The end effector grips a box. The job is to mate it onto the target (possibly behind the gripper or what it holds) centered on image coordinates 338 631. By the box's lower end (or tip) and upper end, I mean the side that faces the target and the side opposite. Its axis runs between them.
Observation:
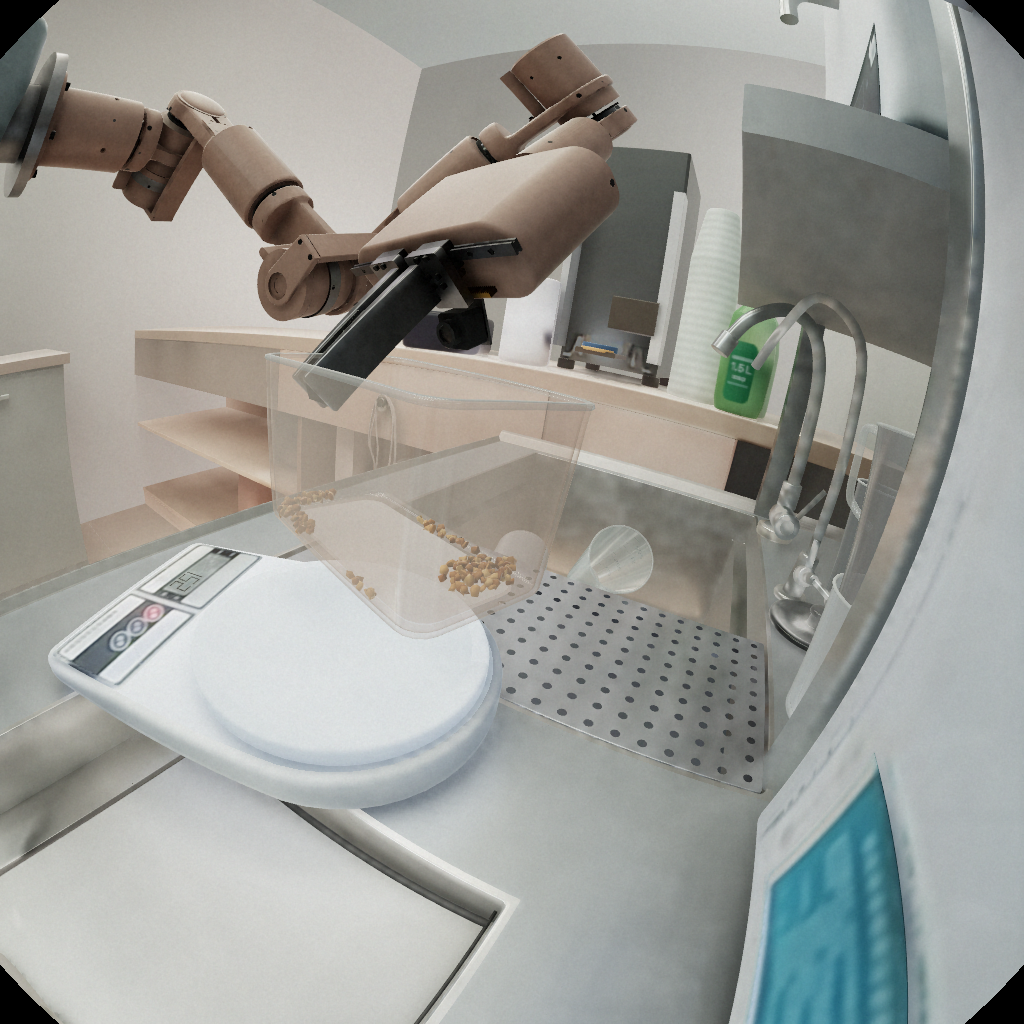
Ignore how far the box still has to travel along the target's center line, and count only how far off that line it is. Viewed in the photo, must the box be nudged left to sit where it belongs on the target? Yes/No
Yes

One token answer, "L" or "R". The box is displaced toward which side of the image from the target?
R

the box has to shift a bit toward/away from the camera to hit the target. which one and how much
toward, 15 mm
